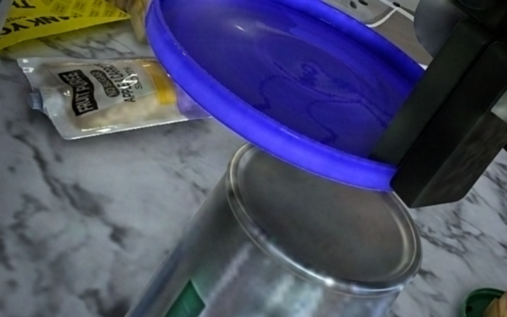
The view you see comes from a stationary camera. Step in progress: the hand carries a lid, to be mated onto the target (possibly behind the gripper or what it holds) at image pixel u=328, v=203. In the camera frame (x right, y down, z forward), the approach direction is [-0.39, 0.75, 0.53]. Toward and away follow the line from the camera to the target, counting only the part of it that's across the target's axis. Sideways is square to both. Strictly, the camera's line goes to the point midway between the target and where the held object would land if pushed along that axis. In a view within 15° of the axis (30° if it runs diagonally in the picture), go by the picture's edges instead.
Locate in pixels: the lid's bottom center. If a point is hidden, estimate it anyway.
(306, 77)
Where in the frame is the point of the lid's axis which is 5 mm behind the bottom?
(315, 61)
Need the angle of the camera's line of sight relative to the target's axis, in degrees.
58
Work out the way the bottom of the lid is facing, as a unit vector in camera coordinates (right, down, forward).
[-0.40, 0.74, 0.53]
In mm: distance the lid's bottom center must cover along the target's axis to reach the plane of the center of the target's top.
37.5 mm
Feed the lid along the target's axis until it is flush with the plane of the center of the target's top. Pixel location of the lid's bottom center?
(251, 182)
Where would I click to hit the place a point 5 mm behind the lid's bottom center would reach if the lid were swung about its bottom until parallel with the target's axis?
(315, 61)
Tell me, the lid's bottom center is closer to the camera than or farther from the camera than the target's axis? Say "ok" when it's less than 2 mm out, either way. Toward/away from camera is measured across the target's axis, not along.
Closer
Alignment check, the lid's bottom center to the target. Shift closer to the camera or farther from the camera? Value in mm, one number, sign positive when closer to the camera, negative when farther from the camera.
-11.4
